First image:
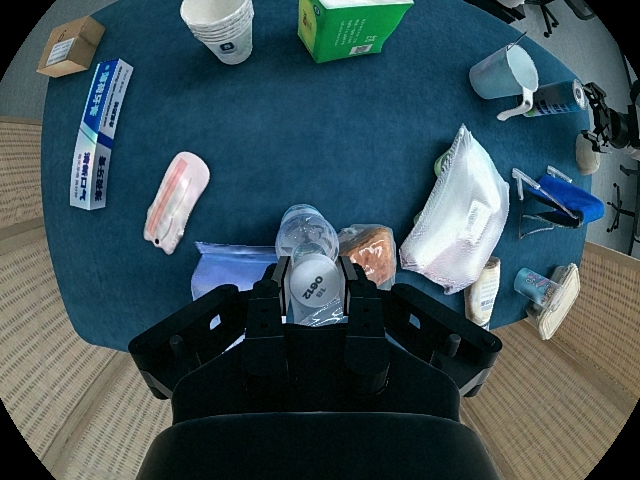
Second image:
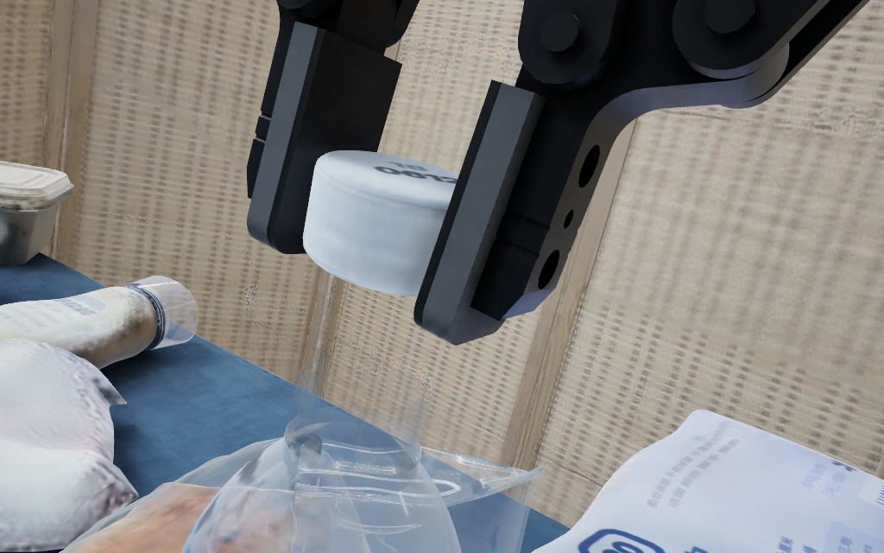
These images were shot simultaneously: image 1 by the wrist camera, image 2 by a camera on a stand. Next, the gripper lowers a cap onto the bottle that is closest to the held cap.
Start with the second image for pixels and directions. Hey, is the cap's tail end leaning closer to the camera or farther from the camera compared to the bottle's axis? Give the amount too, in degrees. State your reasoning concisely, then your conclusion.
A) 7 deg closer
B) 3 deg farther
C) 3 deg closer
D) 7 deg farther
If it were straight, the cap would be seen about 77° from end-on
It's seen about 70° from end-on
Its tail end leans 77 - 70 = 7° closer to the camera, so its leading end points farther from the camera
Answer: A
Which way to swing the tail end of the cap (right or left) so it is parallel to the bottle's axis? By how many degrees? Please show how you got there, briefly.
Leading end at (389, 261)
10 mm back along its center line: (401, 208)
If it were straight, that would be at (400, 206)
The difference has a component of 1.3 px right
At about 5.85 px/mm, that's 1.3 / 5.85 = 0.2 mm
Its tail end leans asin(0.2 / 10) = 1° that way, so its leading end points left
Answer: Left, 1 deg
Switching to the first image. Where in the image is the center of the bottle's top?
(311, 264)
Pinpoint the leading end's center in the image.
(314, 276)
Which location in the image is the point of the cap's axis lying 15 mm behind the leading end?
(314, 283)
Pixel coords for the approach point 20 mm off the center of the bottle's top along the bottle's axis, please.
(313, 274)
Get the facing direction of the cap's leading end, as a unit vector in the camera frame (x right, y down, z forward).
[-0.03, -0.16, 0.99]
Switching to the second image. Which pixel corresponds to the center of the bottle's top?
(366, 380)
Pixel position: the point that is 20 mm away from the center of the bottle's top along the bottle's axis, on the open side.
(387, 278)
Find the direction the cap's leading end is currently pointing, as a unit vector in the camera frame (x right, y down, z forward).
[-0.24, 0.91, 0.35]
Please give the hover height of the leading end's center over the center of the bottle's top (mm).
23.1 mm
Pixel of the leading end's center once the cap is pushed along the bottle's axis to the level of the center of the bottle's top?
(364, 380)
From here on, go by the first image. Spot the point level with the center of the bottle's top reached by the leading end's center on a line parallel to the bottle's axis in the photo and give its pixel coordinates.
(311, 263)
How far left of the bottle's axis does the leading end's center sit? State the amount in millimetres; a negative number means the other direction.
-0.2
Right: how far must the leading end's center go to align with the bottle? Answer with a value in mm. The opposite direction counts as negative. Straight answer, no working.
-0.2
